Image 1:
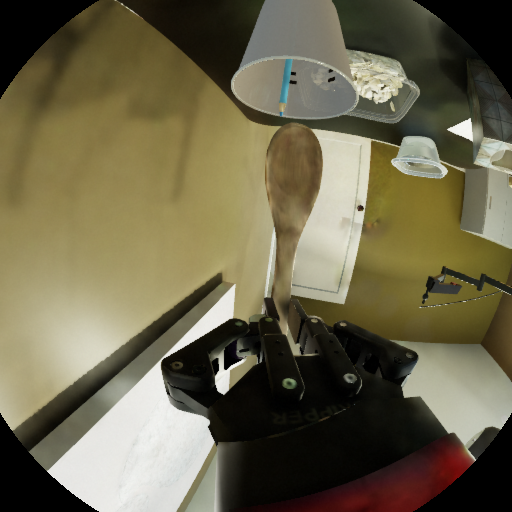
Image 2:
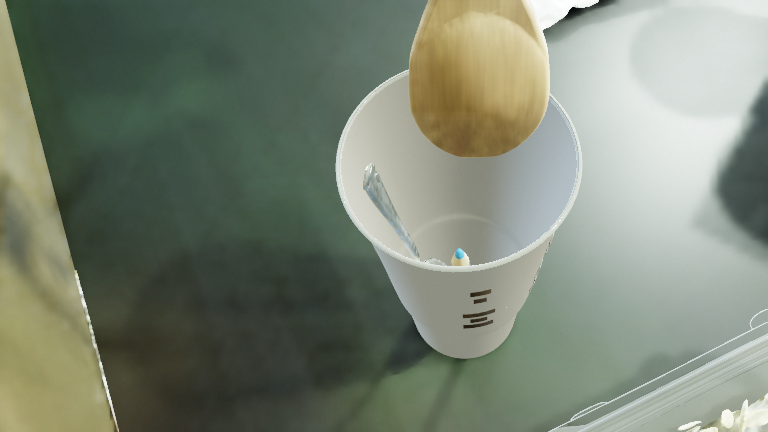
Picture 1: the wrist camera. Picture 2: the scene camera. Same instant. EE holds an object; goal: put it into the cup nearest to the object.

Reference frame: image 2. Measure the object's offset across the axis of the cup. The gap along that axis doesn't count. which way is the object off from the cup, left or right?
right
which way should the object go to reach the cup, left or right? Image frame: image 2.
left
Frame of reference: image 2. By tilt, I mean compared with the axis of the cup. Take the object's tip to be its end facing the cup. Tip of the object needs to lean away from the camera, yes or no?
Yes
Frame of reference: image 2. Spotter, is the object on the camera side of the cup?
Yes
